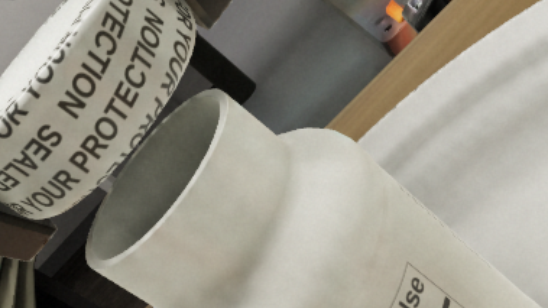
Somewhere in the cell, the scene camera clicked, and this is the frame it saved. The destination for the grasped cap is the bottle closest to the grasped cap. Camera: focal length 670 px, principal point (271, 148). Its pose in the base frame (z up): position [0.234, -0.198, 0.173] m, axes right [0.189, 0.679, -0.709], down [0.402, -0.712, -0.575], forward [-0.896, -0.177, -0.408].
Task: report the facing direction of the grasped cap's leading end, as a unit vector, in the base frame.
[-0.02, -0.02, -1.00]
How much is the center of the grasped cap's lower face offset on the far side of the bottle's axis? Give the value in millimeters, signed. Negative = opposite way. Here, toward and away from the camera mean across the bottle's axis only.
8.0
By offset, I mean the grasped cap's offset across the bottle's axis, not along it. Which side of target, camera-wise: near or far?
Far.
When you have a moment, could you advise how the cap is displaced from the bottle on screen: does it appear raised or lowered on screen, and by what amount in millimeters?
Raised, 3.6 mm
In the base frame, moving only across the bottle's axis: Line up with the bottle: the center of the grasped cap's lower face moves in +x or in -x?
+x
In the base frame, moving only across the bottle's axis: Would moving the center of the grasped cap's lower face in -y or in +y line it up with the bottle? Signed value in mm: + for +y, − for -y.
-0.9
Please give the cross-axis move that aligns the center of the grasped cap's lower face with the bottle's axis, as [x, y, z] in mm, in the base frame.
[8.7, -0.9, 0.0]
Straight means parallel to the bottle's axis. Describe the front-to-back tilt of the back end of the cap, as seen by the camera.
Leaning toward the camera
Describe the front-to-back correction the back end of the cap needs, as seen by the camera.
Leaning away from the camera
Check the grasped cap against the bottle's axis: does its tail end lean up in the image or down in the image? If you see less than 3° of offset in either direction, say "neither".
neither
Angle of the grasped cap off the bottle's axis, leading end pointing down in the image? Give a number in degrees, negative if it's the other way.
0
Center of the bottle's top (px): (153, 173)
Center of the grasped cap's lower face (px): (116, 116)
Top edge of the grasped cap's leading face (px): (192, 19)
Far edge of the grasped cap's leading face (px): (94, 102)
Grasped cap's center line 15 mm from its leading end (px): (34, 55)
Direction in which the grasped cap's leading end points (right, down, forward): [0.69, 0.58, 0.43]
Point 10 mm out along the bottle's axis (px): (97, 134)
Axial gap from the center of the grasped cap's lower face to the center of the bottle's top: 7.7 mm
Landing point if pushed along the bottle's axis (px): (155, 145)
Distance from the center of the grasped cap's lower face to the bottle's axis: 8.8 mm
